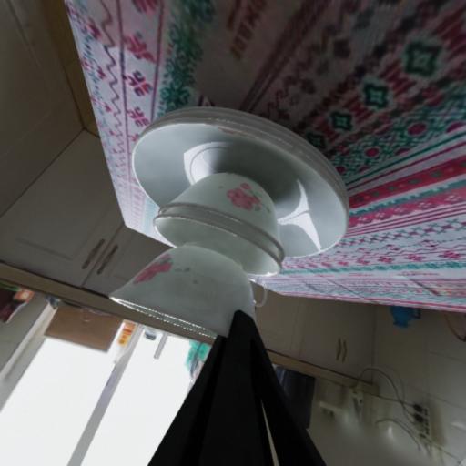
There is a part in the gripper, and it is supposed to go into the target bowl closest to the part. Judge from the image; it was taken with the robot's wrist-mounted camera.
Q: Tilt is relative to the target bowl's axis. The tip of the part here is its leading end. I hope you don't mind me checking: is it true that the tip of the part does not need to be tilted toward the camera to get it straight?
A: No
